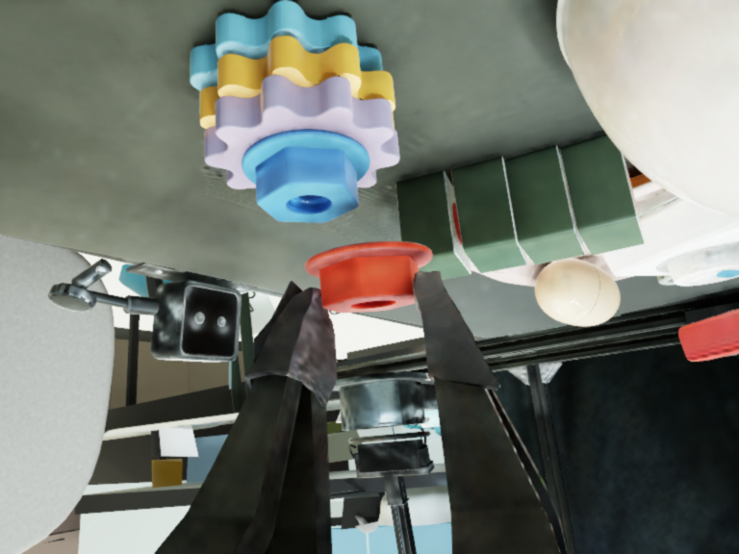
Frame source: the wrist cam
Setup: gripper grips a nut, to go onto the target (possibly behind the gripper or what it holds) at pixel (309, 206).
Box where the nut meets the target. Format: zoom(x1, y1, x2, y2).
zoom(190, 60, 580, 450)
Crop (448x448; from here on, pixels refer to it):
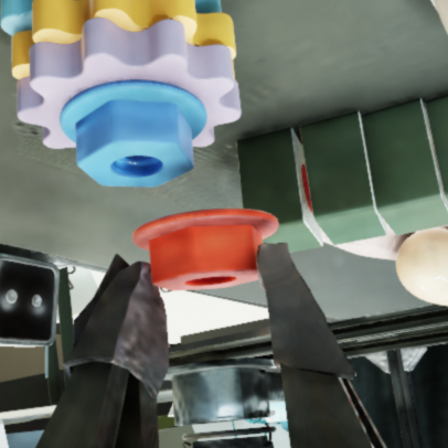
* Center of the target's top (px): [136, 168]
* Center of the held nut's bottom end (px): [205, 227]
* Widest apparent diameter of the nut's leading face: 146 px
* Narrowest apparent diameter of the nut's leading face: 35 px
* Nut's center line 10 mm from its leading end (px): [209, 268]
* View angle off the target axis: 65°
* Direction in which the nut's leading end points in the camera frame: [-0.10, -0.97, 0.20]
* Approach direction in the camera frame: [-0.08, -0.95, 0.29]
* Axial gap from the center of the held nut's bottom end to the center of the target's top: 13 mm
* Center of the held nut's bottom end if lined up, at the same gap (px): [140, 222]
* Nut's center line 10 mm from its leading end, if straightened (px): [208, 267]
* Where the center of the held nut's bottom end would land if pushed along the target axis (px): [200, 175]
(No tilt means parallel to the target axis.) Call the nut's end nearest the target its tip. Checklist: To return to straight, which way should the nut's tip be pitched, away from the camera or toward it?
The tip should be pitched 5° away from the camera.
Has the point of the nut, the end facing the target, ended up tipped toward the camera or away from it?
Toward the camera
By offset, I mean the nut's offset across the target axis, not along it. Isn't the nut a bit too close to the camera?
No
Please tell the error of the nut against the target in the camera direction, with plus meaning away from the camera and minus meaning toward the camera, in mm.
+6 mm
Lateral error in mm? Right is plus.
15 mm
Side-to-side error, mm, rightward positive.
15 mm
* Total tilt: 5°
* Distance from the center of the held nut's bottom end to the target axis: 16 mm
